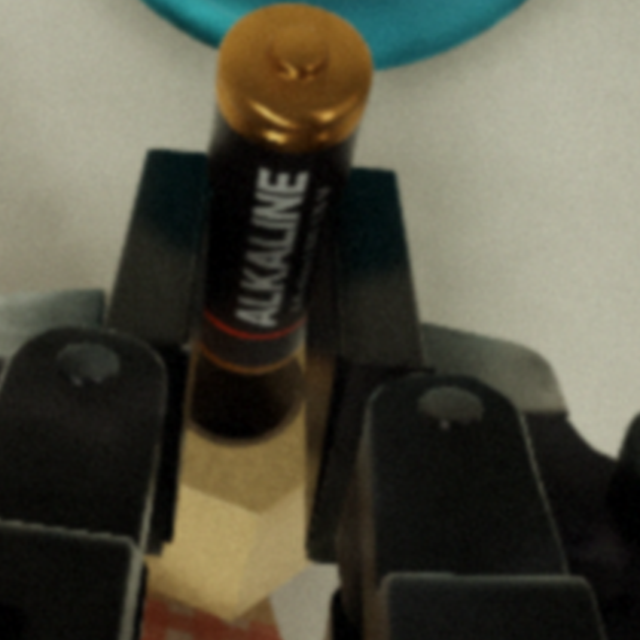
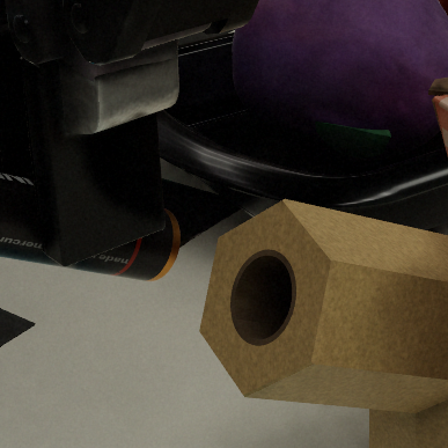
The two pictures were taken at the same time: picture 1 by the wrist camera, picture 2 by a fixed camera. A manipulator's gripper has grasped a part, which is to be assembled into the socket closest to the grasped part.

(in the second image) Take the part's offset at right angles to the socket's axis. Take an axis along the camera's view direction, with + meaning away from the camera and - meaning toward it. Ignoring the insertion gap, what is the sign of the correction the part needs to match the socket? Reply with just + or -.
+
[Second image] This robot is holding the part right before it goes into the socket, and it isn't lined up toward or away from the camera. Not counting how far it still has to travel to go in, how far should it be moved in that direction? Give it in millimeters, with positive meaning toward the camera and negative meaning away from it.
-2.0 mm
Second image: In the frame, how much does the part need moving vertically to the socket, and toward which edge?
6.7 mm, toward the bottom edge
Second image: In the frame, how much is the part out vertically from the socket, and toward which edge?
6.7 mm, toward the top edge
